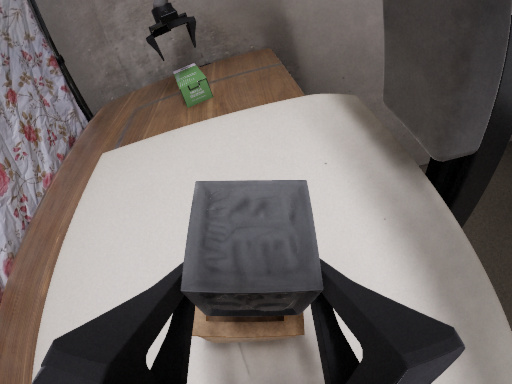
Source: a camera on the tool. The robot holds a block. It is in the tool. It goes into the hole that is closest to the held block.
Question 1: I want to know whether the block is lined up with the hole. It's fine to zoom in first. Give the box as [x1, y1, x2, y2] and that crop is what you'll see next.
[180, 204, 360, 384]
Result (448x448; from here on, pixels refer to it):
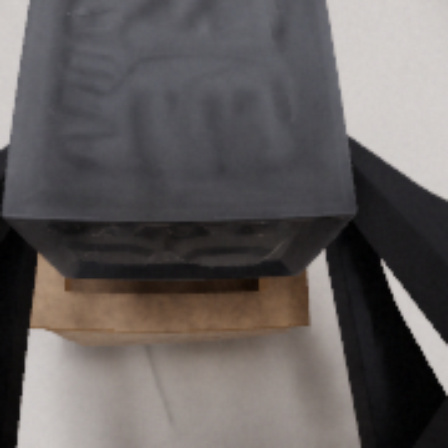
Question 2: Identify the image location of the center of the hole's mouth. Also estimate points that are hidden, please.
(165, 196)
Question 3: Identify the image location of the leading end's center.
(180, 171)
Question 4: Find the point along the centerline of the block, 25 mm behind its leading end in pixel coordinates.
(179, 131)
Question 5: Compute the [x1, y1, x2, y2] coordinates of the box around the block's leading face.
[63, 72, 300, 278]
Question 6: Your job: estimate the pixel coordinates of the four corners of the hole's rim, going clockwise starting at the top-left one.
(71, 102), (258, 103), (268, 290), (64, 291)
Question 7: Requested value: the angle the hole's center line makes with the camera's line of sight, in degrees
10°
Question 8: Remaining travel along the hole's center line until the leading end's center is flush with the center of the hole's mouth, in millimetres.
Unclear when looking along the axis: probably 32 to 52 mm. A side view would help.
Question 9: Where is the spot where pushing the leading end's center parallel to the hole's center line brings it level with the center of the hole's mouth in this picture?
(174, 195)
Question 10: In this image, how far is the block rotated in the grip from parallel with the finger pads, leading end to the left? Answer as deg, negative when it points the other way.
0
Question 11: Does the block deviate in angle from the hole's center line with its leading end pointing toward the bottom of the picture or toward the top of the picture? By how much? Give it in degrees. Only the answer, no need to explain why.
down, 8°
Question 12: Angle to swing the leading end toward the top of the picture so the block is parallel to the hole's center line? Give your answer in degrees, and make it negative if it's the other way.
8
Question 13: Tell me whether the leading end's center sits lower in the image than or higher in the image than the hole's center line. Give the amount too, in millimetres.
higher, 0.4 mm
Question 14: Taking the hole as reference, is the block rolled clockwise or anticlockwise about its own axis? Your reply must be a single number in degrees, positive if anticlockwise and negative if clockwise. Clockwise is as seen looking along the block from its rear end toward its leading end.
-1
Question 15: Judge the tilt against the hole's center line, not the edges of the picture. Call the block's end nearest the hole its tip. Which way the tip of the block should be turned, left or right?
It should be turned to the left.
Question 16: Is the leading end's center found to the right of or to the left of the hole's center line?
right
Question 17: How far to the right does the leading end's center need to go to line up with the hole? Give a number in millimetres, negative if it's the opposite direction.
-2.6
